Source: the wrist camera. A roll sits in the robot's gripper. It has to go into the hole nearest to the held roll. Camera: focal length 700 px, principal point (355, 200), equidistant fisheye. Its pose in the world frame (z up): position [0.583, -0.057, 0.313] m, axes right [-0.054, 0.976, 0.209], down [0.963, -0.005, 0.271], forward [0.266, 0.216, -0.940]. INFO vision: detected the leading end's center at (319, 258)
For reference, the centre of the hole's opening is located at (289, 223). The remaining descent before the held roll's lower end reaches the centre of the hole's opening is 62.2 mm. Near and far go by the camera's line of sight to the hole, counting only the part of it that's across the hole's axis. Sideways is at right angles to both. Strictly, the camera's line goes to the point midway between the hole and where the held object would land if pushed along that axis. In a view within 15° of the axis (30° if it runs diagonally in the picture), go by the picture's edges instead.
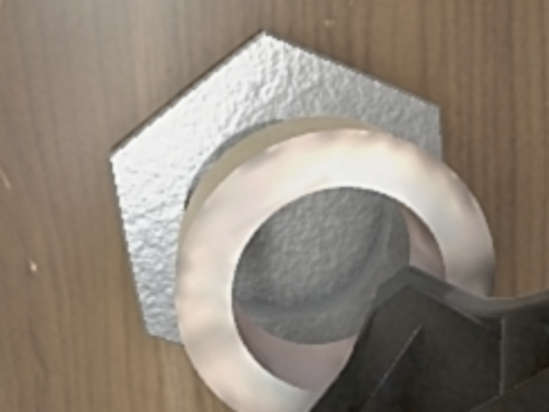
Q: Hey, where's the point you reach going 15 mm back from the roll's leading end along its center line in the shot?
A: (331, 277)
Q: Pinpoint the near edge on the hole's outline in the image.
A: (248, 127)
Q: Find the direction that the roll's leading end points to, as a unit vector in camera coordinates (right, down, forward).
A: [-0.22, -0.22, 0.95]
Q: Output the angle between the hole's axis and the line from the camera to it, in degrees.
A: 19 degrees
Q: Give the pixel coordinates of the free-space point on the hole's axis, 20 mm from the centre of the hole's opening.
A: (297, 243)
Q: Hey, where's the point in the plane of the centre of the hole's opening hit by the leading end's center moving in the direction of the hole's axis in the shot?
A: (289, 192)
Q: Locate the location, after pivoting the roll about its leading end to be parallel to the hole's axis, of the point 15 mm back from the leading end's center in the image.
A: (330, 281)
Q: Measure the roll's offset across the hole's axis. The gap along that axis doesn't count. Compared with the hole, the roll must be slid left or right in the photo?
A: Left
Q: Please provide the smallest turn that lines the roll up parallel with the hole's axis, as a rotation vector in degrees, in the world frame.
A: [1, 3, 0]
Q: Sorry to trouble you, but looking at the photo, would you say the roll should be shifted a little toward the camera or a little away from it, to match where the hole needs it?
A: away
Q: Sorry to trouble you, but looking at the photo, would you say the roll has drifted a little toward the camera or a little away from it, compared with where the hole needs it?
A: toward
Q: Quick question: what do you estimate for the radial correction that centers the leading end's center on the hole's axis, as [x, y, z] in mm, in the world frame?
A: [10.8, 0.2, 0.0]
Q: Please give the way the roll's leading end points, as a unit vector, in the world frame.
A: [0.05, -0.01, -1.00]
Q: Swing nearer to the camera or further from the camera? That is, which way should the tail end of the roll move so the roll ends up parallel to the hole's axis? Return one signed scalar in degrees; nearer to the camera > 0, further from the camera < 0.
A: -3
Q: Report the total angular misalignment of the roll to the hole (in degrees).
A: 3 degrees
